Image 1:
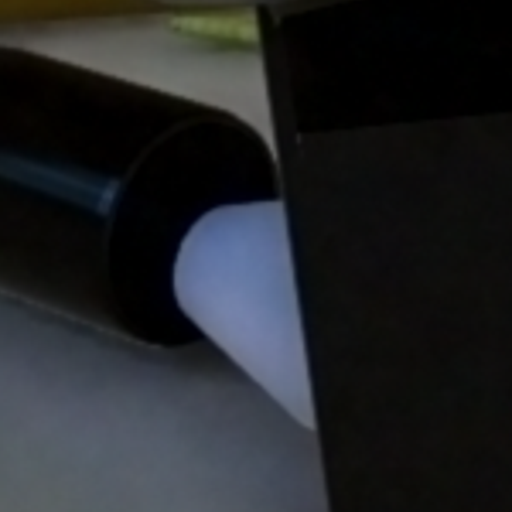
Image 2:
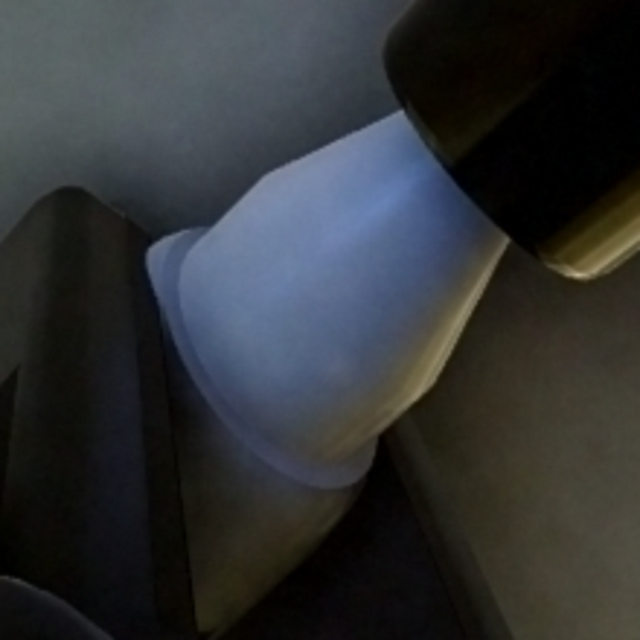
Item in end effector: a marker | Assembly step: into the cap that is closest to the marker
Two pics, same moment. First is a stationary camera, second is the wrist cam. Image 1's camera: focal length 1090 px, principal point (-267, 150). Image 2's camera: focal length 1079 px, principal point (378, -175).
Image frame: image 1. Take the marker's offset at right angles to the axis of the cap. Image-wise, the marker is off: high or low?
Low

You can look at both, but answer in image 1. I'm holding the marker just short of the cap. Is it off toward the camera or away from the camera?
It's off away from the camera.

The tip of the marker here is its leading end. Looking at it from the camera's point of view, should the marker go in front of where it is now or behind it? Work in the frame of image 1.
front
